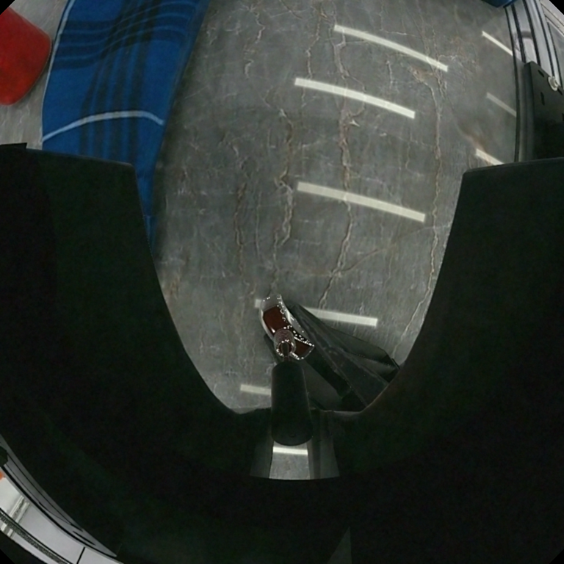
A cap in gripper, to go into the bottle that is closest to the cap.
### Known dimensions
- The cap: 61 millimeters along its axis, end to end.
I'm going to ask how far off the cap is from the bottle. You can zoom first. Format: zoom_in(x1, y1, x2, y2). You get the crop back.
zoom_in(220, 300, 320, 400)
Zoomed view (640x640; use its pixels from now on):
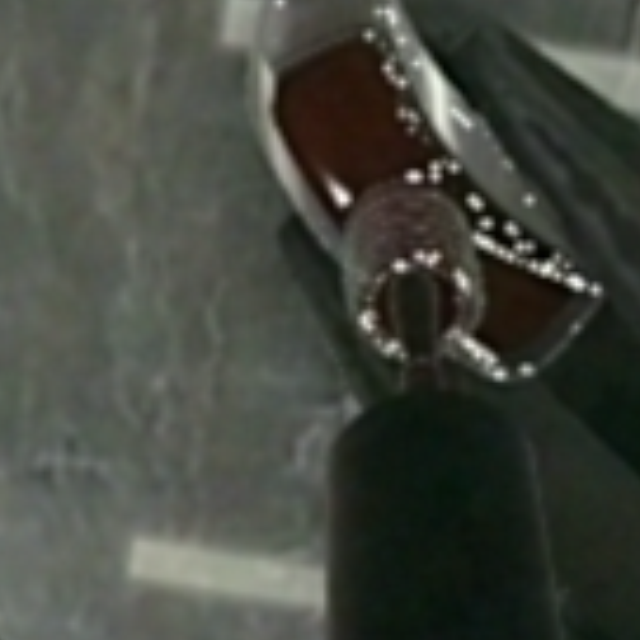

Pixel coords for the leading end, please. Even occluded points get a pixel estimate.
(412, 284)

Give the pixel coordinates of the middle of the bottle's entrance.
(415, 307)

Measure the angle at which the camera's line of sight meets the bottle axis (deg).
29

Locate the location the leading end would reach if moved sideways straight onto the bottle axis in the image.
(416, 317)

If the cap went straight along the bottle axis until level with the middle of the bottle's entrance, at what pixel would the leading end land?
(411, 274)

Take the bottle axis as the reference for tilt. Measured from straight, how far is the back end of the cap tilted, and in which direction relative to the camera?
5°, away from the camera

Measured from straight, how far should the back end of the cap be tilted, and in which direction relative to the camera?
5°, toward the camera

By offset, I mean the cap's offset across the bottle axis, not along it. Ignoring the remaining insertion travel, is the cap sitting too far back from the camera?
No.

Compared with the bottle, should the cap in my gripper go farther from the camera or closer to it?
It should go farther from the camera.

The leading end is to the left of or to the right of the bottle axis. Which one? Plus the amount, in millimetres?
0.2 mm left
